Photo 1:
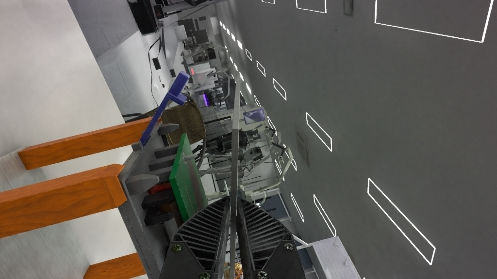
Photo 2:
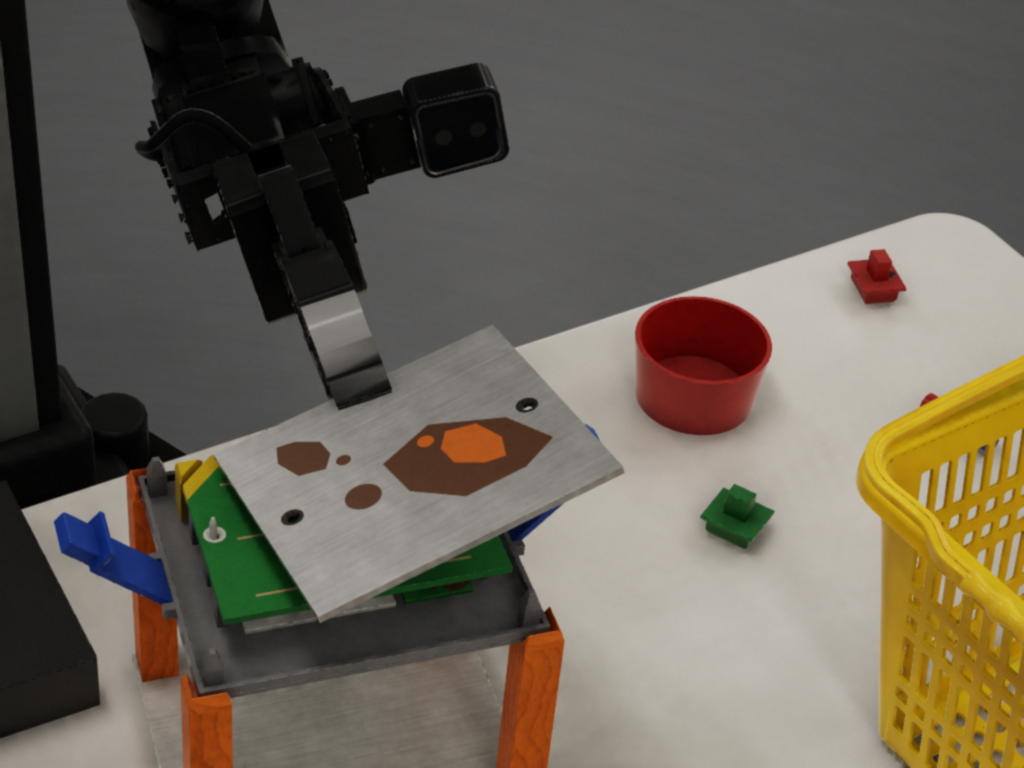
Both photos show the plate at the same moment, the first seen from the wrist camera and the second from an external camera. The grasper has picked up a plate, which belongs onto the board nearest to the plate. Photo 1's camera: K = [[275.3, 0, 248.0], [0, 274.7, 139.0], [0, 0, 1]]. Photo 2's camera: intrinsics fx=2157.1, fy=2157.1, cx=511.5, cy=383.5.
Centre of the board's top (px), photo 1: (203, 218)
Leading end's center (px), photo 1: (233, 172)
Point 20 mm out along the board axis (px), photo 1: (226, 211)
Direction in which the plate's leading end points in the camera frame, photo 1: [-1.00, -0.03, -0.03]
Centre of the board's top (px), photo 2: (341, 512)
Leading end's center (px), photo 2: (413, 466)
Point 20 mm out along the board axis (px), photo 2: (342, 480)
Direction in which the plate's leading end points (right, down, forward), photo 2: [0.20, 0.77, 0.61]
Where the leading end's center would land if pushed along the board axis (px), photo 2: (409, 523)
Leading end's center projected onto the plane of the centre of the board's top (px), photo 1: (195, 182)
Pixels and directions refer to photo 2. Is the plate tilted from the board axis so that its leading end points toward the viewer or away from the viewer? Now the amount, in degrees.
Toward, 2 degrees
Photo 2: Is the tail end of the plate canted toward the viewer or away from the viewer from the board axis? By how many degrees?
Away, 2 degrees
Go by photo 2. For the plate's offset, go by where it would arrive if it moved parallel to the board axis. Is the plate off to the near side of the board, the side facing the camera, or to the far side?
near
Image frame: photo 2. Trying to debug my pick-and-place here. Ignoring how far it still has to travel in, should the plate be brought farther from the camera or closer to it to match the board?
Farther
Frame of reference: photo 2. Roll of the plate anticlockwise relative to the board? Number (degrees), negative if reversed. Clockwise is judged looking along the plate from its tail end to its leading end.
8
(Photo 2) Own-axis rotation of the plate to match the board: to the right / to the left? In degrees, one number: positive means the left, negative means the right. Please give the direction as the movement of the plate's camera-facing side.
8
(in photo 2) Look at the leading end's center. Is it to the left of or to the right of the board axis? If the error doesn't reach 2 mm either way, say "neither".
Right
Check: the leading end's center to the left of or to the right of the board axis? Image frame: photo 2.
Right
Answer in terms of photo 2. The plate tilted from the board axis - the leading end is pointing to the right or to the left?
Right
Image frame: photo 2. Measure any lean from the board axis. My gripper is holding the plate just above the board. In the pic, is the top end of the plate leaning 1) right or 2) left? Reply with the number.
2
